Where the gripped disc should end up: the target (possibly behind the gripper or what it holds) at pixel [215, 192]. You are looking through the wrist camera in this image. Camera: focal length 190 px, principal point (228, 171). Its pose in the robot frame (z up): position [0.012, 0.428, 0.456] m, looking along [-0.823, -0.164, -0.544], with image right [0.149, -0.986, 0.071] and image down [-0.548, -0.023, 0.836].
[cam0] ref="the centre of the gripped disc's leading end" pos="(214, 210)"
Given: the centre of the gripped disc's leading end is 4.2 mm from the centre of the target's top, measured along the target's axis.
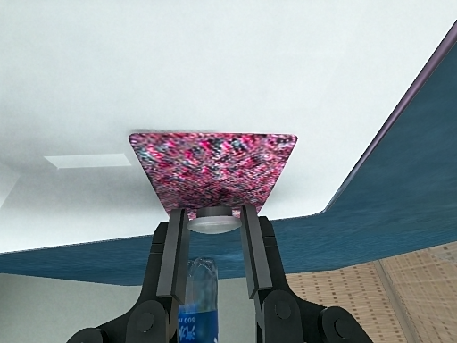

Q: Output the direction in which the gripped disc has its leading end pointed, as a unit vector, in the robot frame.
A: [0.21, 0.02, -0.98]
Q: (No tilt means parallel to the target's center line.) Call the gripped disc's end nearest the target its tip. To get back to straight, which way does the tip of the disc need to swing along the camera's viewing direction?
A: Away from the camera
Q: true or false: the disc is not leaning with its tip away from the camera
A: true
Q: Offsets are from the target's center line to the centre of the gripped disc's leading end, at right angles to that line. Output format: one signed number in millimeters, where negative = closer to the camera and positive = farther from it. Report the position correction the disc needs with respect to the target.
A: -12
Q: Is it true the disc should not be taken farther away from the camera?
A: Yes
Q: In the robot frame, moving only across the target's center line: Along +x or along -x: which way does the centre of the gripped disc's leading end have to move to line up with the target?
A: +x
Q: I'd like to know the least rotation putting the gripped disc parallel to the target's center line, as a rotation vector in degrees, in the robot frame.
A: [-1, 12, 0]
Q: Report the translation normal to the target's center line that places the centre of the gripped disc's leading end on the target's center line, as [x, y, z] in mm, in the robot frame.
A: [12.2, 0.5, 0.0]
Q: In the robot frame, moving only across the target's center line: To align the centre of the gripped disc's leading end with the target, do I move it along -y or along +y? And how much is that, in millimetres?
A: 0 mm
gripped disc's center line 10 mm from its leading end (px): (214, 229)
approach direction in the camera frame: [-0.07, -0.84, 0.54]
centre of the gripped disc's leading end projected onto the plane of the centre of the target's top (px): (214, 202)
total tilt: 12 deg
